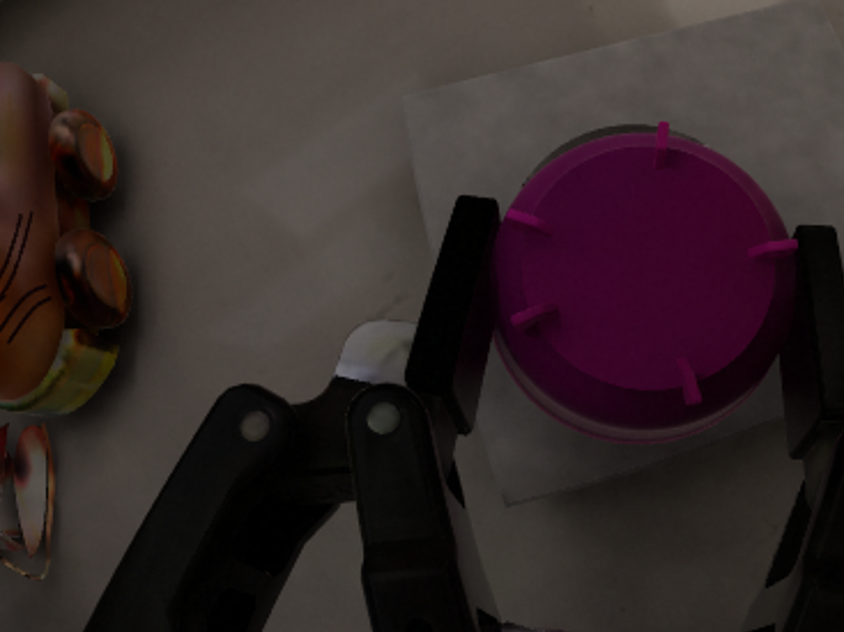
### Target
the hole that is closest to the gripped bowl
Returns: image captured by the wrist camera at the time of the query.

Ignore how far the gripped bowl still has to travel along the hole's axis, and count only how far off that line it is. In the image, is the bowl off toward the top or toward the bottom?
Bottom

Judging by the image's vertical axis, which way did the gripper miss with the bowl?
Down

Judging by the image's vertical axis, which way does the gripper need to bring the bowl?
Up

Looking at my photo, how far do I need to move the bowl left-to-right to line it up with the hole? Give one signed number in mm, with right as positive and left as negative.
+2 mm

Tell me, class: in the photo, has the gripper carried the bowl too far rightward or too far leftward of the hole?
It has carried it too far leftward.

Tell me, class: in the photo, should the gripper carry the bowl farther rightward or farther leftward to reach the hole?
It should carry it farther rightward.
